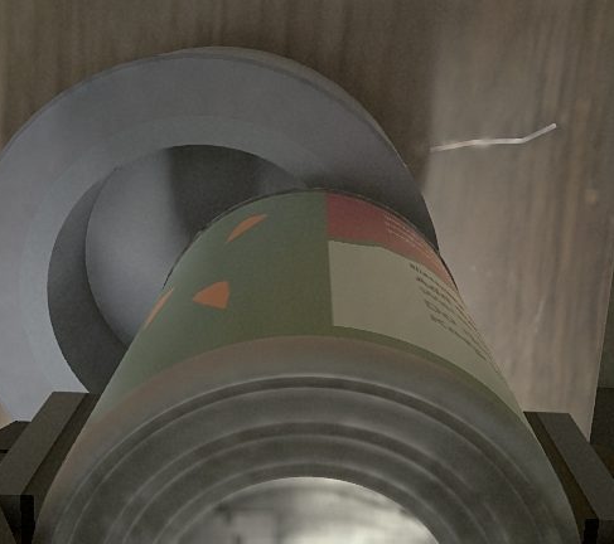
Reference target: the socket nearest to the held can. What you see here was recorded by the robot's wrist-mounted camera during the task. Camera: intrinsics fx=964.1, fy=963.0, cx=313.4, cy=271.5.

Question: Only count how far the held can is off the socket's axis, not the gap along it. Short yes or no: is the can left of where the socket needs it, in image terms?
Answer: No
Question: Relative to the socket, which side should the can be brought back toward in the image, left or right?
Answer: Left
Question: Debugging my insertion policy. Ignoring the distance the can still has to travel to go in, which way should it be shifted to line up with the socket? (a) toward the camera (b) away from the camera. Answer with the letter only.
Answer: a
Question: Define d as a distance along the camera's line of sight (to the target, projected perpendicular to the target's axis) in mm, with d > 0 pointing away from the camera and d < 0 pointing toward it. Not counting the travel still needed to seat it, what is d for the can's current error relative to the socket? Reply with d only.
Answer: 2.7
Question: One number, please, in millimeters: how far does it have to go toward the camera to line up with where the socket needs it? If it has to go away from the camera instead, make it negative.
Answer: +2.7 mm
